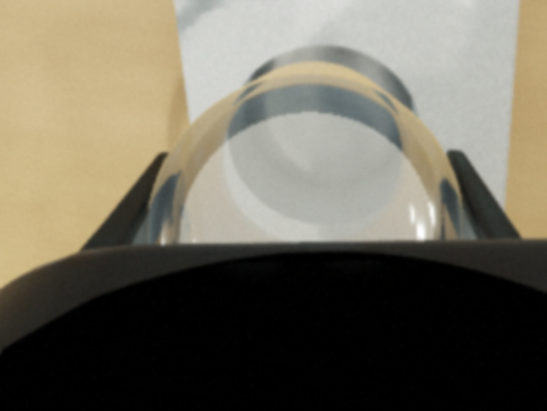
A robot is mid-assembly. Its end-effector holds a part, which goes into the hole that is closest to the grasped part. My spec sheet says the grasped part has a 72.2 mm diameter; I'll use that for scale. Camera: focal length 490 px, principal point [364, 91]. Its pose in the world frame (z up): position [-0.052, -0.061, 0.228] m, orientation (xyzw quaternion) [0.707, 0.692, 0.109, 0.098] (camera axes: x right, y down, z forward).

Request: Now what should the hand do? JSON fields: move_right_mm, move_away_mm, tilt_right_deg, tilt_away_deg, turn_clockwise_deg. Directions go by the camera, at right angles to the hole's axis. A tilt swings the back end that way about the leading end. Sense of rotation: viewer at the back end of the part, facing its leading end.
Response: {"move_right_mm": 3.0, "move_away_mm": -3.7, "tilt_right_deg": -2, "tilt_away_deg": 14, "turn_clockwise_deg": 0}

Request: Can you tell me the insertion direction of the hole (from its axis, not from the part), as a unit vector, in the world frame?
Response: [0.00, 0.00, -1.00]

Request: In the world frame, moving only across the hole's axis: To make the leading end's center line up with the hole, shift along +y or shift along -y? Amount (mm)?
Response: 3.6 mm +y

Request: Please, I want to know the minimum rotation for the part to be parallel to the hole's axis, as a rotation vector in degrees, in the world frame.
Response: [4, 13, 0]
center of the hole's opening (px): [324, 139]
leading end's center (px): [314, 157]
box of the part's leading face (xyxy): [216, 61, 408, 250]
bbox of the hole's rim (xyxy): [227, 44, 421, 224]
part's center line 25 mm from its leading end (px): [313, 171]
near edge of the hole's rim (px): [341, 46]
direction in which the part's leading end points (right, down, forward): [-0.09, -0.06, 0.99]
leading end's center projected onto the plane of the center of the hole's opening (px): [316, 147]
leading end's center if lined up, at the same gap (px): [323, 149]
